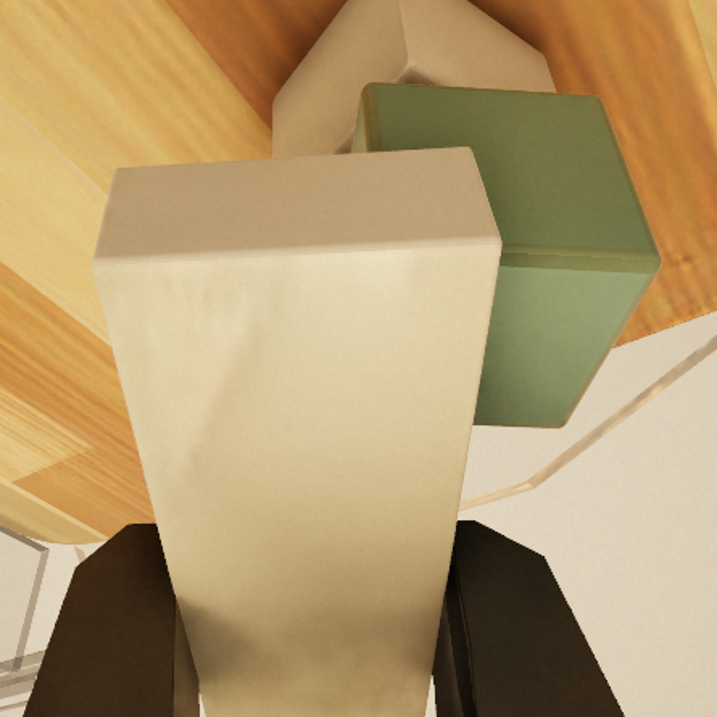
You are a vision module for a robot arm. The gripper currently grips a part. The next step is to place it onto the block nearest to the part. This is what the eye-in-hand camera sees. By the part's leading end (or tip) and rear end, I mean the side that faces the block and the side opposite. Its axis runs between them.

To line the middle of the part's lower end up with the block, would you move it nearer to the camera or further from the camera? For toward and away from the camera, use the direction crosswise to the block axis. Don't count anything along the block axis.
Nearer
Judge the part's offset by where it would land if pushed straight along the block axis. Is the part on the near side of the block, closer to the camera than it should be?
No
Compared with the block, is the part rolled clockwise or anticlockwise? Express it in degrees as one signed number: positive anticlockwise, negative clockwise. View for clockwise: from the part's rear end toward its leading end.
7
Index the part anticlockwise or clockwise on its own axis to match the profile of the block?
Clockwise
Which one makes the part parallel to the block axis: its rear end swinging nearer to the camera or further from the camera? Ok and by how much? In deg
Further, 7°
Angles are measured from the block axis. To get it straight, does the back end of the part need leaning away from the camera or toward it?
Away from the camera
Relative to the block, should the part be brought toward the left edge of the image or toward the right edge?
It should be brought toward the right edge.
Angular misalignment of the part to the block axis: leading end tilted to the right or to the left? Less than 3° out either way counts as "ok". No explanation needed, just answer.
ok
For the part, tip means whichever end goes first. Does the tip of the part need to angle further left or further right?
Further right
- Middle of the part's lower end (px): (305, 491)
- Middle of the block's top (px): (485, 353)
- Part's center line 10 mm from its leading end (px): (308, 562)
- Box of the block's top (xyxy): [337, 246, 673, 434]
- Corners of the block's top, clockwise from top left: (376, 246), (673, 261), (568, 434), (337, 425)
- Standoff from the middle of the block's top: 8.9 mm
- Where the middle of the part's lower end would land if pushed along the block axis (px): (304, 429)
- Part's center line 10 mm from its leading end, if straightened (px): (307, 568)
